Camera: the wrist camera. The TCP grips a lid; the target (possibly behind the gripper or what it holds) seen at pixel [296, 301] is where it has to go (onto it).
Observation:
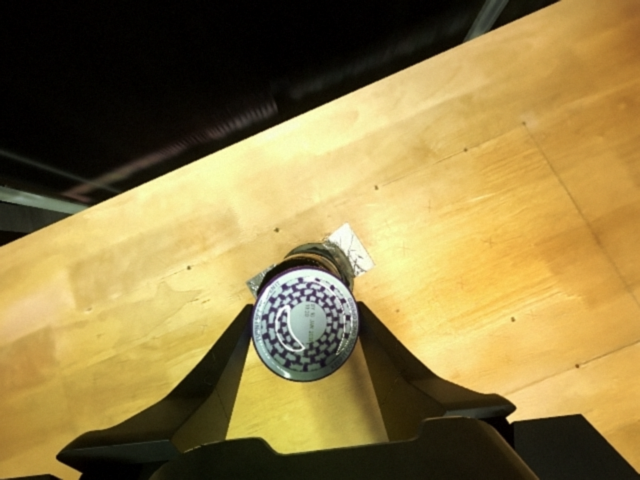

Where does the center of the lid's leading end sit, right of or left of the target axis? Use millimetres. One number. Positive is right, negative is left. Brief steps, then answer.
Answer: Leading end at (306,319), target at (296,301)
Gap along the axis ≈ 15.6 mm
Pushed straight on, it lands at (309,313)
Its miss has a component of 12.6 px right
Scale that way ≈ 1.39 px/mm
Offset = 12.6 / 1.39 = 9.1 mm
=> 9.1

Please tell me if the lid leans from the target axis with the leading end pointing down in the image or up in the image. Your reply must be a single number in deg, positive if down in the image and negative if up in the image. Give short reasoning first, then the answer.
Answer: Leading end at (306,319)
10 mm back along its center line: (307,323)
If it were straight, that would be at (304,324)
The difference has a component of 1.2 px up in the image
At about 1.78 px/mm, that's 1.2 / 1.78 = 0.7 mm
Its back end leans asin(0.7 / 10) = 4° that way, so its leading end points down in the image
=> 4

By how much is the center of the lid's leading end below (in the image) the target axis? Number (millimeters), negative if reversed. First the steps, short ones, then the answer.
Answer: Leading end at (306,319), target at (296,301)
Gap along the axis ≈ 15.6 mm
Pushed straight on, it lands at (309,313)
Its miss has a component of 11.9 px down in the image
Scale that way ≈ 1.44 px/mm
Offset = 11.9 / 1.44 = 8.3 mm
=> 8.3

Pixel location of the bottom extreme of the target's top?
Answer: (296,345)

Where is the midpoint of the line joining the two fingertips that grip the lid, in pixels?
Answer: (303,307)

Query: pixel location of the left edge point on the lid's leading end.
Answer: (251,320)

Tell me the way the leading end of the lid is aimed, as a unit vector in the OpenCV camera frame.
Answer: [-0.13, 0.17, 0.98]

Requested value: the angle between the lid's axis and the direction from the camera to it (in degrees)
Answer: 12°

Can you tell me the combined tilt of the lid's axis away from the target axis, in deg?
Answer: 12°
